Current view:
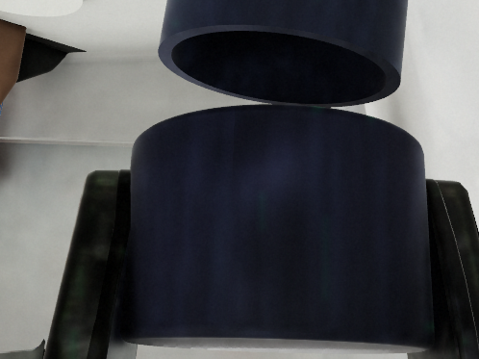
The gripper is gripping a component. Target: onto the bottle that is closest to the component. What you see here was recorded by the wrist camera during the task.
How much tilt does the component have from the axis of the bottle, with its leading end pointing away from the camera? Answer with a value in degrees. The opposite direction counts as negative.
6
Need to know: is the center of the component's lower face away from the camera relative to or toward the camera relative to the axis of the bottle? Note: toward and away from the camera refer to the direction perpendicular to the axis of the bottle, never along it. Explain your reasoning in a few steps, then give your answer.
Leading end at (276, 153), bottle at (277, 72)
Gap along the axis ≈ 12.3 mm
Pushed straight on, it lands at (286, 75)
Its miss has a component of 2.1 px away from the camera
Scale that way ≈ 2.04 px/mm
Offset = 2.1 / 2.04 = 1.0 mm
Answer: Away
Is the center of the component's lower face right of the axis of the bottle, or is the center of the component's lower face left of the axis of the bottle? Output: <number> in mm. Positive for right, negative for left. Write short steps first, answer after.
Leading end at (276, 153), bottle at (277, 72)
Gap along the axis ≈ 12.3 mm
Pushed straight on, it lands at (286, 75)
Its miss has a component of 9.5 px right
Scale that way ≈ 6.59 px/mm
Offset = 9.5 / 6.59 = 1.4 mm
Answer: 1.4
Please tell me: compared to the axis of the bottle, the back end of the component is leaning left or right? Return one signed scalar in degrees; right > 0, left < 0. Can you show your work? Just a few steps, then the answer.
Leading end at (276, 153)
20 mm back along its center line: (274, 291)
If it were straight, that would be at (258, 290)
The difference has a component of 15.8 px right
At about 7.12 px/mm, that's 15.8 / 7.12 = 2.2 mm
Its back end leans asin(2.2 / 20) = 6° that way, so its leading end points left
Answer: 6
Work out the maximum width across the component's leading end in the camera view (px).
290
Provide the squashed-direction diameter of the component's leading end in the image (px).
89
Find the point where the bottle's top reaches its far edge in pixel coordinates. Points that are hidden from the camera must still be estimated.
(273, 104)
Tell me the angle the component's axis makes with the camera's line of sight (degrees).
72
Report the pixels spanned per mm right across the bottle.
6.6
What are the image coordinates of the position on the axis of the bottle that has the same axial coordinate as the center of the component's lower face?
(266, 151)
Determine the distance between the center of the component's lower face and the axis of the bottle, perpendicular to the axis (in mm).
1.8
